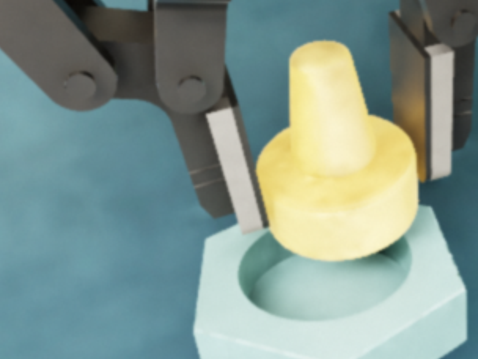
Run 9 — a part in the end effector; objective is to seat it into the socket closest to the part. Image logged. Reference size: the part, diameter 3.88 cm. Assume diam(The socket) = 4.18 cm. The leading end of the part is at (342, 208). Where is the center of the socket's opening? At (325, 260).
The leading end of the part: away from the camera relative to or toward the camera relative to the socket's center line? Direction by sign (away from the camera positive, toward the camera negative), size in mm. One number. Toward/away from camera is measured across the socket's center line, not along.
14.0
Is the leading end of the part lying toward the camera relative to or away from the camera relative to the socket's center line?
Away
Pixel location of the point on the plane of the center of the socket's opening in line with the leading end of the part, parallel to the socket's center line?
(344, 225)
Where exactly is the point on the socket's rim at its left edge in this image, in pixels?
(237, 272)
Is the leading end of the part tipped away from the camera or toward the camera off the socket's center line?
Away
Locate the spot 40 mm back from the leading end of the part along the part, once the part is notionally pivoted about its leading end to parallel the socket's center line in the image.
(326, 60)
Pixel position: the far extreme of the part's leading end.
(335, 162)
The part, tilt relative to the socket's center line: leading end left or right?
Right
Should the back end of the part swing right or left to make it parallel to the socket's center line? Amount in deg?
Right, 2 degrees
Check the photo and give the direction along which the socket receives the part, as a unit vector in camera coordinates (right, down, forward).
[0.08, 0.88, 0.47]
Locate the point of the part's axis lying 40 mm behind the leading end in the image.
(322, 72)
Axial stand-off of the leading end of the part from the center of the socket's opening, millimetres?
5.3 mm
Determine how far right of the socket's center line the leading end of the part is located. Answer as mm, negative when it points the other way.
5.9
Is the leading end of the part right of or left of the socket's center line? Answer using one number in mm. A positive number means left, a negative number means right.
-5.9
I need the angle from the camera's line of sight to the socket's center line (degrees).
53 degrees
